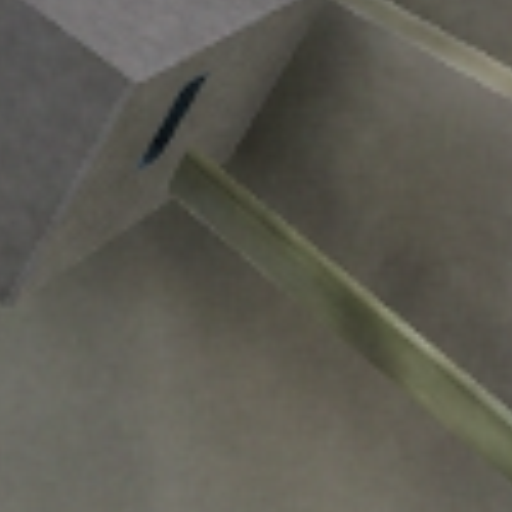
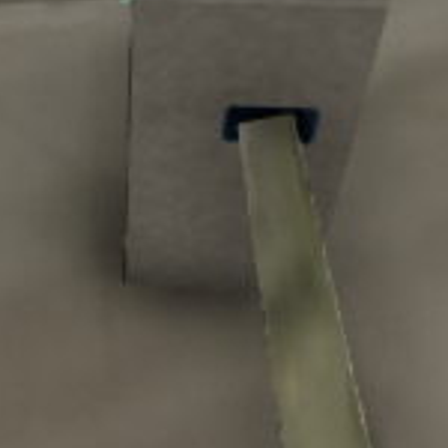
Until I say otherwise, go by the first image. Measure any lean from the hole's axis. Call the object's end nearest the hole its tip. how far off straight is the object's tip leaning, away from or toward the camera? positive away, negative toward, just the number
+5°
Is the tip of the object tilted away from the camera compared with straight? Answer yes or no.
yes
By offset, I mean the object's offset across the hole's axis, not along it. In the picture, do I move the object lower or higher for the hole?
Move it higher in the picture.
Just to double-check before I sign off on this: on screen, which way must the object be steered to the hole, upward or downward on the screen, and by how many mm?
Upward, 3 mm
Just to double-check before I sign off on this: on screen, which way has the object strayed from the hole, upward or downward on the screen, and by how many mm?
Downward, 3 mm
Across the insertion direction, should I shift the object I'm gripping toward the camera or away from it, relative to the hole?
I should shift it away from the camera.
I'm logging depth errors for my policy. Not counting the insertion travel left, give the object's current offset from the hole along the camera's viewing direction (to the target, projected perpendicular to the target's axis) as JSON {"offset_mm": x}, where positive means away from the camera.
{"offset_mm": -3}
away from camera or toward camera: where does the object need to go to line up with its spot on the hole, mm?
away from camera, 3 mm
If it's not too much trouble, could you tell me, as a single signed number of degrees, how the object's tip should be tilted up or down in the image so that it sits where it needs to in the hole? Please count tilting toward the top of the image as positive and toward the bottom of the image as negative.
-3°
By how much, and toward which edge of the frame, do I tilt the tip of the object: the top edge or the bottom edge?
3° toward the bottom edge
